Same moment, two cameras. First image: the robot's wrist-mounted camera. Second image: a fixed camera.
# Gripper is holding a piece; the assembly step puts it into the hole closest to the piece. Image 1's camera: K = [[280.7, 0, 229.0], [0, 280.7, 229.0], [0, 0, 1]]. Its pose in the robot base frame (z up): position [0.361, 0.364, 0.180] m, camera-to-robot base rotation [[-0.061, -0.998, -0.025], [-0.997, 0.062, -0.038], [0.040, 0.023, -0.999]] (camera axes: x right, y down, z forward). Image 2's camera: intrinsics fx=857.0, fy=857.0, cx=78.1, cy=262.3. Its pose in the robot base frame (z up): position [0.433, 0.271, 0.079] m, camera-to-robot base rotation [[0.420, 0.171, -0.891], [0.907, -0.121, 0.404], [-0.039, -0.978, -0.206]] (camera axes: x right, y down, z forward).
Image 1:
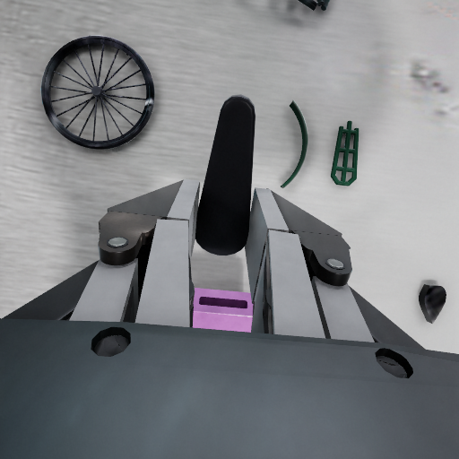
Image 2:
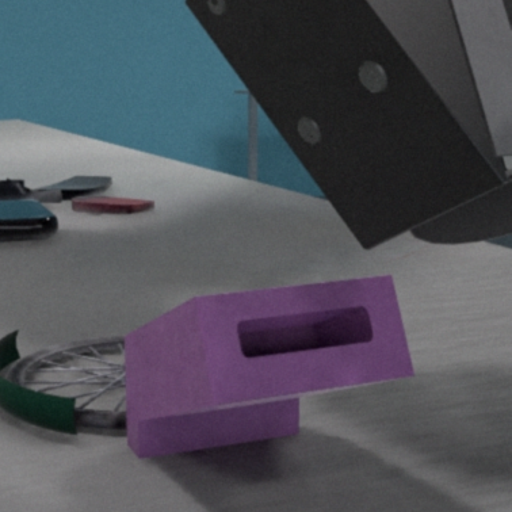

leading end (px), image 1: (218, 253)
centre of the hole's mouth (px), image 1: (223, 302)
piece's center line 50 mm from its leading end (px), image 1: (232, 143)
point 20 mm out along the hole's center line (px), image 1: (227, 270)
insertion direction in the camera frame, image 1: [-0.11, 0.89, 0.43]
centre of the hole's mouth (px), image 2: (306, 331)
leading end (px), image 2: (446, 234)
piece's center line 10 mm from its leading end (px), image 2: (489, 198)
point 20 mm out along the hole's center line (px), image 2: (370, 310)
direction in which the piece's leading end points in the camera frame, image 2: [-0.18, 0.43, 0.88]
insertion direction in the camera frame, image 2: [-0.22, 0.24, 0.95]
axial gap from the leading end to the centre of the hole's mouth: 33.5 mm
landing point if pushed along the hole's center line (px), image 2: (325, 285)
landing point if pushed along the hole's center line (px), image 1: (212, 311)
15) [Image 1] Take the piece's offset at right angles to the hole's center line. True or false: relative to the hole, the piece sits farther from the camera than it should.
False
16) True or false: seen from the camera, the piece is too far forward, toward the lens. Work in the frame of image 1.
True
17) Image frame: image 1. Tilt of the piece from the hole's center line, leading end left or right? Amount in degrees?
left, 1.2°
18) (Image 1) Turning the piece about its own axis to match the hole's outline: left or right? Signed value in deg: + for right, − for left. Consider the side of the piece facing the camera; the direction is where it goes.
3.9
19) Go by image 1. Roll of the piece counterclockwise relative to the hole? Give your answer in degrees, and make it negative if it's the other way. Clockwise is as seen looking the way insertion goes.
-3.9
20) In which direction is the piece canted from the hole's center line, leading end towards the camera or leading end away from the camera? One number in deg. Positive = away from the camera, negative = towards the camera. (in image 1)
12.1
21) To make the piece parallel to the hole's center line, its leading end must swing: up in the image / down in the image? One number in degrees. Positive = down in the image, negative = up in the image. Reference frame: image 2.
-12.0
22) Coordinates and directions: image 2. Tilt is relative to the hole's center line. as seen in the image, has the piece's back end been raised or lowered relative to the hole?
it's been raised.
